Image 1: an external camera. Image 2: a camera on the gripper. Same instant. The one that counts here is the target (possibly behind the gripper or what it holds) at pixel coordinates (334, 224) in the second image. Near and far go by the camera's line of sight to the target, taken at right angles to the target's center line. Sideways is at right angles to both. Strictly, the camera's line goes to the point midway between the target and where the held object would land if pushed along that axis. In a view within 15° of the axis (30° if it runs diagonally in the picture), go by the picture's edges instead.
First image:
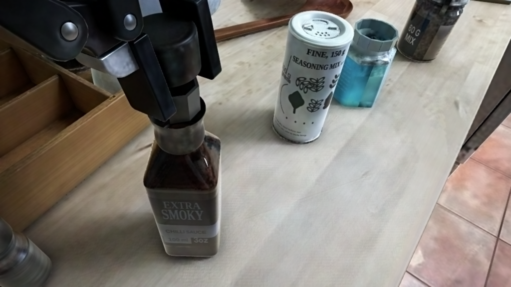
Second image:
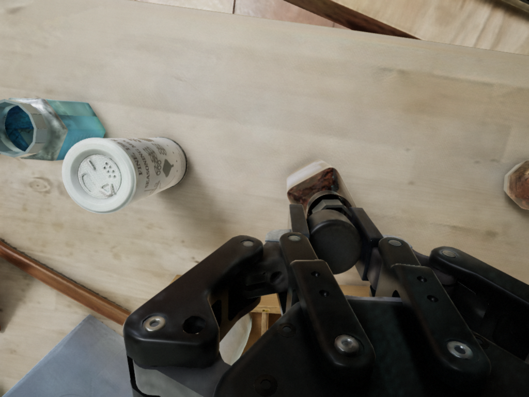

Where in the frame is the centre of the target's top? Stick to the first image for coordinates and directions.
(173,82)
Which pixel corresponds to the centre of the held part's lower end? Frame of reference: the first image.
(170,67)
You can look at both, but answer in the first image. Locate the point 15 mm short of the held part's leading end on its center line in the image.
(162,36)
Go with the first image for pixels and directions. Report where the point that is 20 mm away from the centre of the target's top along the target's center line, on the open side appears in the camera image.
(167,41)
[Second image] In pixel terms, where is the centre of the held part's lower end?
(326,234)
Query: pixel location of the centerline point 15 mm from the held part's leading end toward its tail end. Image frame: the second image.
(332,245)
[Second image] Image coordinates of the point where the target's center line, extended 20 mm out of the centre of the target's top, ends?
(341,236)
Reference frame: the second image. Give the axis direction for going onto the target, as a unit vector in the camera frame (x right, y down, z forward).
[0.06, -0.19, 0.98]
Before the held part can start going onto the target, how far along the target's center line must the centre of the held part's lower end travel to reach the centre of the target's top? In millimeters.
3.4 mm
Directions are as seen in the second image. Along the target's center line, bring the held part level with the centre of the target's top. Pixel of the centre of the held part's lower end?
(325,232)
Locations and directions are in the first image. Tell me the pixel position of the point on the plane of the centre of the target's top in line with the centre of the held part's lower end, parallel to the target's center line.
(171,74)
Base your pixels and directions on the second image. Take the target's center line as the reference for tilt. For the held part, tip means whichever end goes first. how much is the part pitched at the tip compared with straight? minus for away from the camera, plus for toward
+4.4°
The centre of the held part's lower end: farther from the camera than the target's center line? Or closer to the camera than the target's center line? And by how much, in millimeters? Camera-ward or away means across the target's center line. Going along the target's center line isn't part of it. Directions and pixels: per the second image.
Farther, 2.0 mm
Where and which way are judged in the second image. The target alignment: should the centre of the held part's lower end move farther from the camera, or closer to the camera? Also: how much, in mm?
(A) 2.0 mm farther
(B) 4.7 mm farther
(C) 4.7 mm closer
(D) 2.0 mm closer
D
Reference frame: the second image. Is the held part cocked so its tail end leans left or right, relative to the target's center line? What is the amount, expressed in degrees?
Right, 1.0°
